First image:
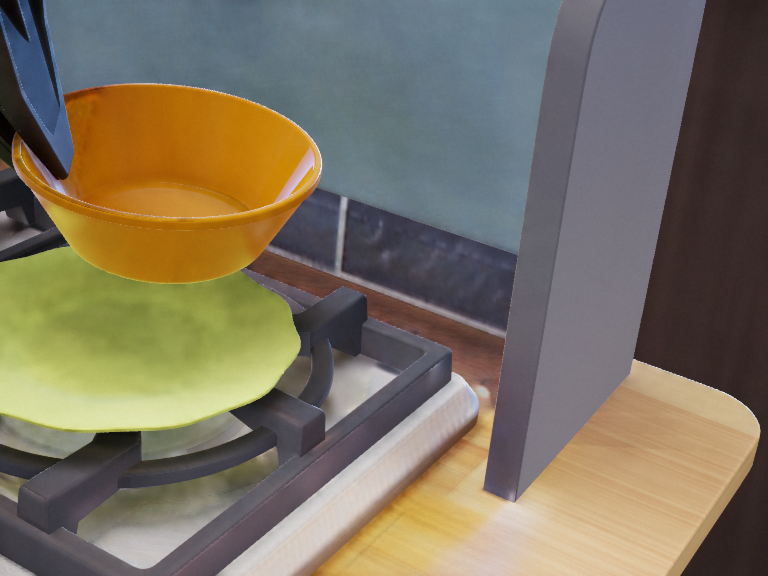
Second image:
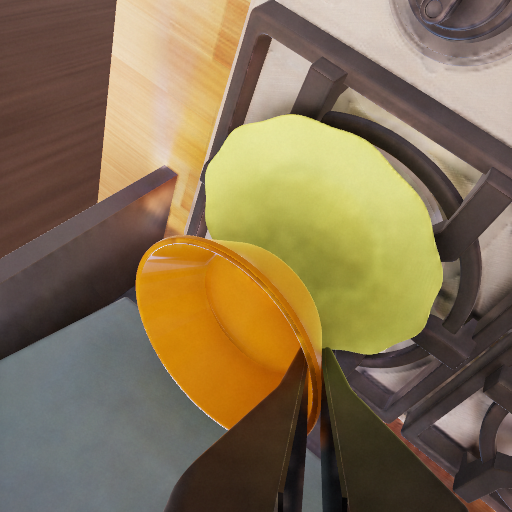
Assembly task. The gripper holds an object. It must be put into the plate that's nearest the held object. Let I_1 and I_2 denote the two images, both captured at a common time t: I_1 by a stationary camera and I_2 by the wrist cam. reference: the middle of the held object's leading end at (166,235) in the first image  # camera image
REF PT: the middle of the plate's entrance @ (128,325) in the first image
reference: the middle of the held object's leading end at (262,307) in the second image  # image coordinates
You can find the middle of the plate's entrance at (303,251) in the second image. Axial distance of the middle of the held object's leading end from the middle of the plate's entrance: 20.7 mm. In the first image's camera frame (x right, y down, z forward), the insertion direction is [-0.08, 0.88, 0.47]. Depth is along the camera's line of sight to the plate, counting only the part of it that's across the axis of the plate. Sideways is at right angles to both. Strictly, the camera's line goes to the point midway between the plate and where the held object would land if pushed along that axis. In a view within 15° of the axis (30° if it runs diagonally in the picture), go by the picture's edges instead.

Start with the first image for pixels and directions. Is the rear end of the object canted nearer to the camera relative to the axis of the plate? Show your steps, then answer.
Leading end at (166,235)
20 mm back along its center line: (169,168)
If it were straight, that would be at (166,166)
The difference has a component of 1.7 px nearer to the camera
At about 1.5 px/mm, that's 1.7 / 1.5 = 1.1 mm
Its rear end leans asin(1.1 / 20) = 3° that way, so its leading end points further from the camera
Answer: Yes

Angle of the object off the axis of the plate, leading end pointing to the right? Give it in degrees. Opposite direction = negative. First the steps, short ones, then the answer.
Leading end at (166,235)
20 mm back along its center line: (169,168)
If it were straight, that would be at (166,166)
The difference has a component of 2.8 px to the right
At about 3.88 px/mm, that's 2.8 / 3.88 = 0.7 mm
Its rear end leans asin(0.7 / 20) = 2° that way, so its leading end points to the left
Answer: -2

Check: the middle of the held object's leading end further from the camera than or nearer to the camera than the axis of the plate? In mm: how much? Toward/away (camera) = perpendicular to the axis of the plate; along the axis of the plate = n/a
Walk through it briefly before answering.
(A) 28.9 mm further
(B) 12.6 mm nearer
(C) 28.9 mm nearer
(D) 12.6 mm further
The first image: leading end at (166,235), plate at (128,325)
The second image: leading end at (262,307), plate at (303,251)
Let g be the gap along the axis, d the offset away from the first image's camera, and s the offset to the right in the first image
s ≈ 10.2 mm
In the first image it looks 24.1 mm out along the axis: 0.87 g + 0.5 d - 0.01 s = 24.1
In the second image it looks 4.2 mm across the axis (down is positive): 0.81 d - 0.59 s = 4.2
Solving: g = 20.6 mm, d = 12.6 mm
Answer: D
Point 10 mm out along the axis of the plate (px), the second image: (289,264)
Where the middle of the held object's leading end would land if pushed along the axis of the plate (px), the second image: (290,278)
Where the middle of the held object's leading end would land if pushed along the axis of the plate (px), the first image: (166,302)

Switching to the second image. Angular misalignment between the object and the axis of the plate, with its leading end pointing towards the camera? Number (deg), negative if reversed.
0
